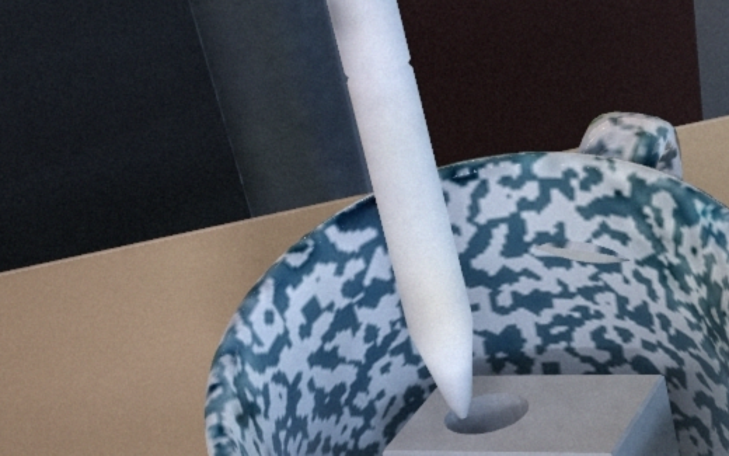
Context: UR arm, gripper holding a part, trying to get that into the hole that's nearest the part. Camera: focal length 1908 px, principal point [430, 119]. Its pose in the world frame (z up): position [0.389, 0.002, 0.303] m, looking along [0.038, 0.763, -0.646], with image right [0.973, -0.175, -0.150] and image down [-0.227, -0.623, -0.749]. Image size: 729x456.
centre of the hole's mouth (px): [486, 413]
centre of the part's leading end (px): [463, 417]
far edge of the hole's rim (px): [482, 395]
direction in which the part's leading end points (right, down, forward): [0.23, 0.95, 0.21]
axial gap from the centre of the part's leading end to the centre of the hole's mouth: 1 mm
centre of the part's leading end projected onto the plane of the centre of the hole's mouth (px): [464, 422]
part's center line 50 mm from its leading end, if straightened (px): [398, 130]
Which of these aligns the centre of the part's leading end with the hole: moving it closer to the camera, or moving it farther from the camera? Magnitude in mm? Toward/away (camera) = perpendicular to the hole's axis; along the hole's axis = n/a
farther, 2 mm
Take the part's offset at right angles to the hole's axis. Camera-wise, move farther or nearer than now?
Farther
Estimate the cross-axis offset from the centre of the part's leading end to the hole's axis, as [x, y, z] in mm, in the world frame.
[3.9, 1.5, -0.7]
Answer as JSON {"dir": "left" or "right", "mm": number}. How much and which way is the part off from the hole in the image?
{"dir": "left", "mm": 4}
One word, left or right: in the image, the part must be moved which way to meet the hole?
right
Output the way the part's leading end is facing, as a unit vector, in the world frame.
[0.01, -0.47, -0.88]
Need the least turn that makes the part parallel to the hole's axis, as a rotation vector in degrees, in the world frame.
[4, 1, 0]
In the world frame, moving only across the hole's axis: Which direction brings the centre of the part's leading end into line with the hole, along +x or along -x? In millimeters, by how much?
+x, 4 mm
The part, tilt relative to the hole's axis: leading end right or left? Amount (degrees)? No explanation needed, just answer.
right, 0.9 degrees
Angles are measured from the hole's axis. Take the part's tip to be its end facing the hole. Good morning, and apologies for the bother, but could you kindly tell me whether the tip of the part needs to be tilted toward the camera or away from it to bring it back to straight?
Away
